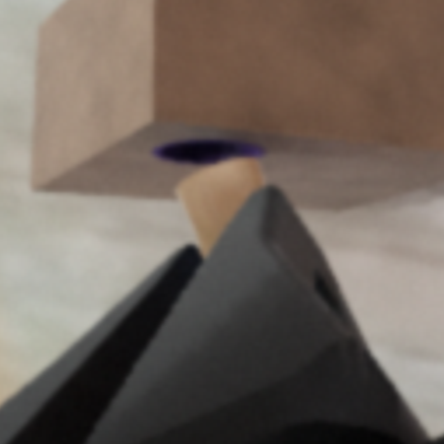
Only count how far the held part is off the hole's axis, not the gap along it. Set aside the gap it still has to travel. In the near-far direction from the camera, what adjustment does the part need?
Move it farther from the camera.
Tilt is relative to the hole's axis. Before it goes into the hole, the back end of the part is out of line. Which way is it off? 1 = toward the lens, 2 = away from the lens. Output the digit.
1
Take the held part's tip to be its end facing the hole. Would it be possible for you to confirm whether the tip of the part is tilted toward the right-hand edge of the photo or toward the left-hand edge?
It is tilted toward the left-hand edge.
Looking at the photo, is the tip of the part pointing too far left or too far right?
It's pointing too far left.
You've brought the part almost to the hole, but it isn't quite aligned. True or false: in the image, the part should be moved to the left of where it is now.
True
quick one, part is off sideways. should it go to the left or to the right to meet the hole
to the left
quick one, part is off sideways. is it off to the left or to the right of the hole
to the right
